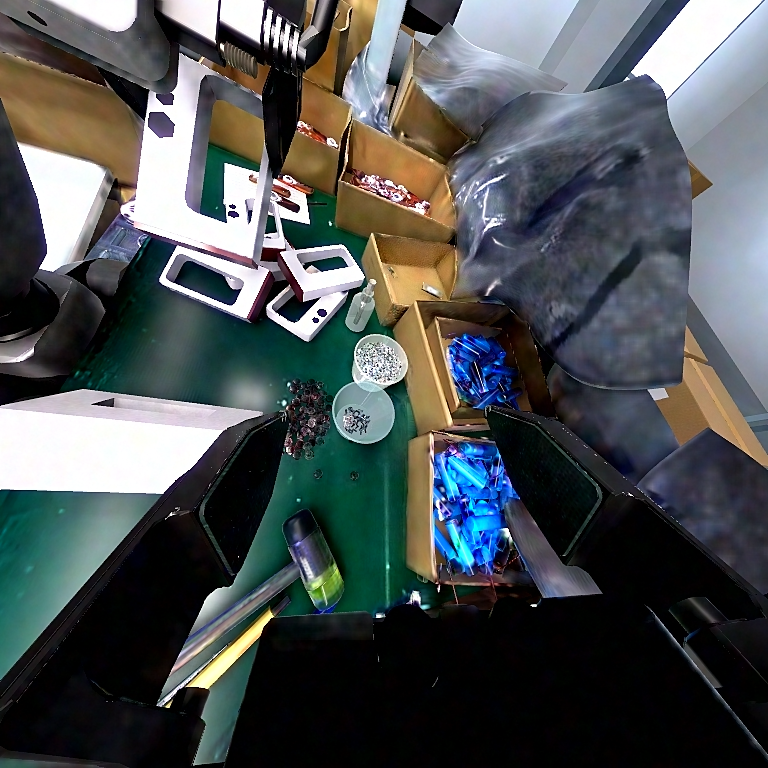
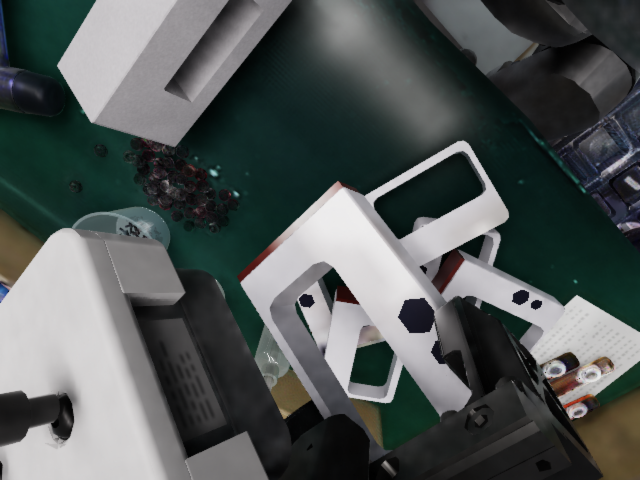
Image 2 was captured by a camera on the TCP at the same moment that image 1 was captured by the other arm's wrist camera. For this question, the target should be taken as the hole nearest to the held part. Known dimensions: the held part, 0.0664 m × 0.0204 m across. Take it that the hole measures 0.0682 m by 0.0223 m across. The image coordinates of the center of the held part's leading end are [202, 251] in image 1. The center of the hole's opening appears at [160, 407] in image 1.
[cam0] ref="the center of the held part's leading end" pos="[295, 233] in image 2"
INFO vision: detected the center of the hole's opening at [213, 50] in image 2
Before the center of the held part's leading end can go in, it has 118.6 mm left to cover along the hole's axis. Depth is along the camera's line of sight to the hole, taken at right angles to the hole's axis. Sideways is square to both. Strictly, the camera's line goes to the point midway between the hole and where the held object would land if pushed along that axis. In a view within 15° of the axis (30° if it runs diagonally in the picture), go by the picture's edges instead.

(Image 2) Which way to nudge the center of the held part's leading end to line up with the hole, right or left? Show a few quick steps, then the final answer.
Leading end at [295, 233], hole at [213, 50]
Gap along the axis ≈ 118.6 mm
Pushed straight in, it lands at [173, 65]
Its miss has a component of 41.2 px left
Scale that way ≈ 1.82 px/mm
Offset = 41.2 / 1.82 = 22.6 mm
Answer: Right

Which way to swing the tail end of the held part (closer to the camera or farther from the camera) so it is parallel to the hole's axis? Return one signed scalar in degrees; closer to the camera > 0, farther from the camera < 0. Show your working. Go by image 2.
If it were straight, the held part would be seen about 71° from end-on
It's seen about 68° from end-on
Its tail end leans 71 - 68 = 3° closer to the camera, so its leading end points farther from the camera
Answer: -3
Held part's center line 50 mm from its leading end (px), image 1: [213, 171]
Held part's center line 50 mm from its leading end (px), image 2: [358, 326]
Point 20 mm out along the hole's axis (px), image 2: [231, 73]
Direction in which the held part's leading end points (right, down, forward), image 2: [-0.54, -0.78, 0.33]
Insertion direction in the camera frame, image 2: [-0.58, -0.77, 0.28]
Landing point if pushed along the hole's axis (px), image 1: [180, 416]
